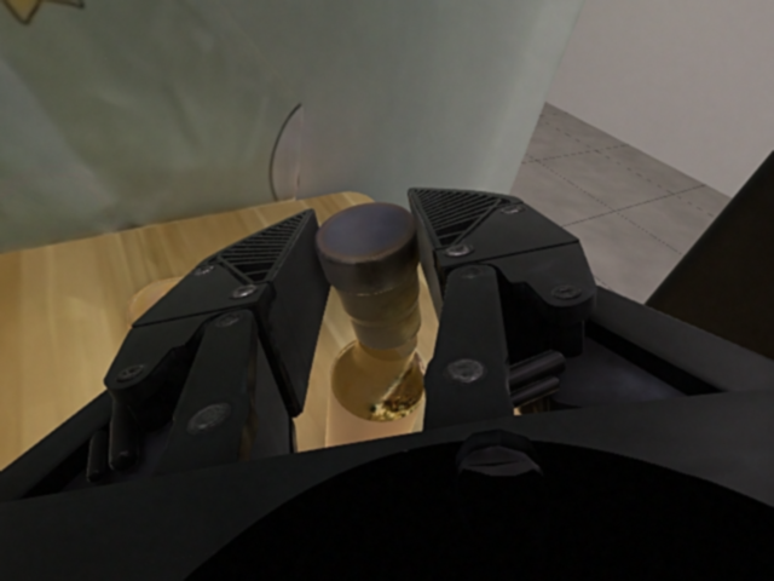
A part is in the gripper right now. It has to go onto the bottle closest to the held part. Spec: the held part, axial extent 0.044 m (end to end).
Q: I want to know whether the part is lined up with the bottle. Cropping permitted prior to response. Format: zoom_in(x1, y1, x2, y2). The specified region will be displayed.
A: zoom_in(300, 200, 540, 440)
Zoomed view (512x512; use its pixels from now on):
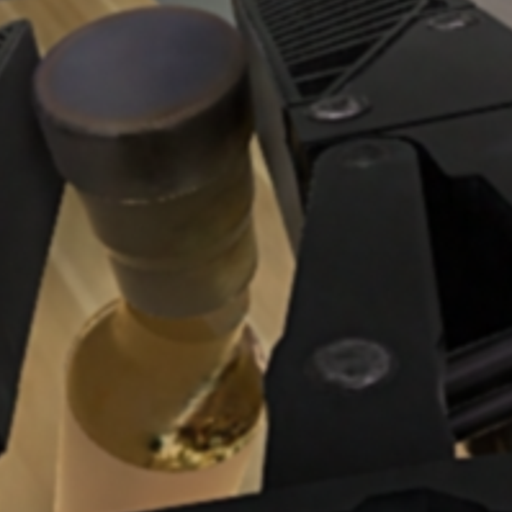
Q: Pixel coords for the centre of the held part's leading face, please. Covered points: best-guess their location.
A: (186, 263)
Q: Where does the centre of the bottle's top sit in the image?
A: (186, 290)
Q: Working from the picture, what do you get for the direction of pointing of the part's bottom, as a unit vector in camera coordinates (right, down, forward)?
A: [0.18, 0.72, 0.67]
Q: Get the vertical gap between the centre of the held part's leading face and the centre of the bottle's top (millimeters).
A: 10.3
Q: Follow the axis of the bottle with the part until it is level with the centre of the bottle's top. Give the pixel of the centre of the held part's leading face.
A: (178, 298)
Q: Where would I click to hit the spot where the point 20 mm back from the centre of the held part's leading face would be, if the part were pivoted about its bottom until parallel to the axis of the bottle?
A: (202, 184)
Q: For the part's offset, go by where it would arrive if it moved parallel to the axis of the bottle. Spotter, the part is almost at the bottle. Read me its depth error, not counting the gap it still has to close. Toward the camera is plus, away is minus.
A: +2.3 mm
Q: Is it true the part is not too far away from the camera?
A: Yes
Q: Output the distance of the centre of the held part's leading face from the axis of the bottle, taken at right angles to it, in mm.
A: 2.6
